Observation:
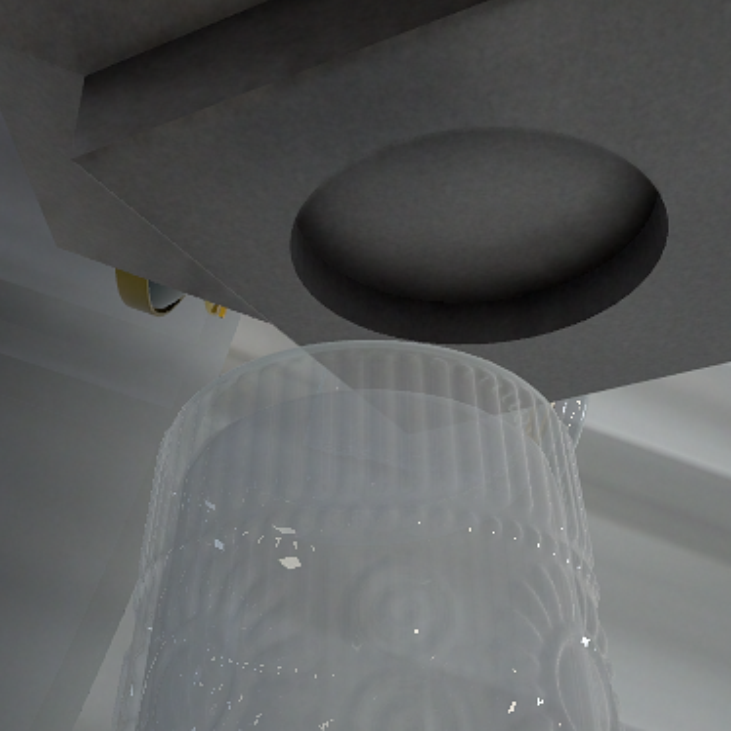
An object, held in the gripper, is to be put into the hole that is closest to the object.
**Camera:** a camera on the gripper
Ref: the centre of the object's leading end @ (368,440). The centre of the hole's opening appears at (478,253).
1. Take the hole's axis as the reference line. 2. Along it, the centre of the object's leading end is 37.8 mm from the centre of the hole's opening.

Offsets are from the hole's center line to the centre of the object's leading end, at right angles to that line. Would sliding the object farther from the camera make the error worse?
Yes

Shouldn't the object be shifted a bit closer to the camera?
Yes

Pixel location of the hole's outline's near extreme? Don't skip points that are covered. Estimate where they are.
(484,126)

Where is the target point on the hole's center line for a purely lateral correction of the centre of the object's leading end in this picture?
(490,430)

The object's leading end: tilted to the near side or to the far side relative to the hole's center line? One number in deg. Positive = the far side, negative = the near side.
5.7

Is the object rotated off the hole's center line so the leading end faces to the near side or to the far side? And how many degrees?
far side, 5.7 degrees

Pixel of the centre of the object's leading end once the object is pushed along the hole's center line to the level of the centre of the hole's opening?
(367,264)

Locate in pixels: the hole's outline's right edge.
(665,246)

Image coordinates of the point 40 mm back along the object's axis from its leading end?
(370,665)

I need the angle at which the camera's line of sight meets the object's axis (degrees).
60.3 degrees
